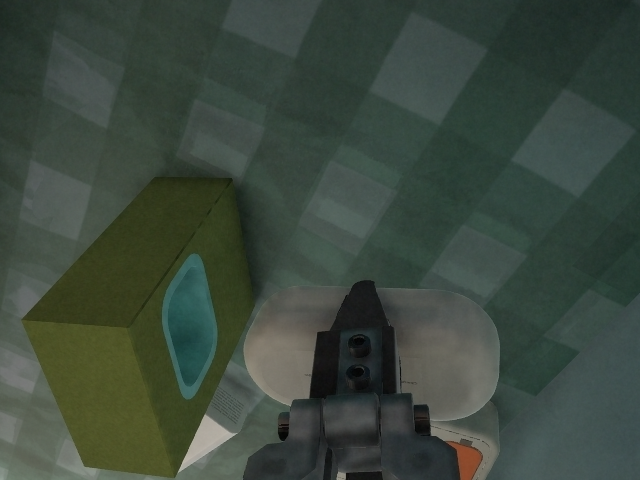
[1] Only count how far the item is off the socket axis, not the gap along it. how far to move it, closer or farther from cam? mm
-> farther, 28.3 mm
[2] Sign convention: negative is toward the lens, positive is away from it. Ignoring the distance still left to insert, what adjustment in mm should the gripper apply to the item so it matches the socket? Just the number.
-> 28.3
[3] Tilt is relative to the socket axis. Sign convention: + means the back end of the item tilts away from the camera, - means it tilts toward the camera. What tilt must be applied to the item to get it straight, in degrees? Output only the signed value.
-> +5
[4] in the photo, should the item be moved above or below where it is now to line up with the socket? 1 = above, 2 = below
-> 1
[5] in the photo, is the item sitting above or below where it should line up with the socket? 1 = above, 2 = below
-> 2
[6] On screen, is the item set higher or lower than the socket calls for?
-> lower
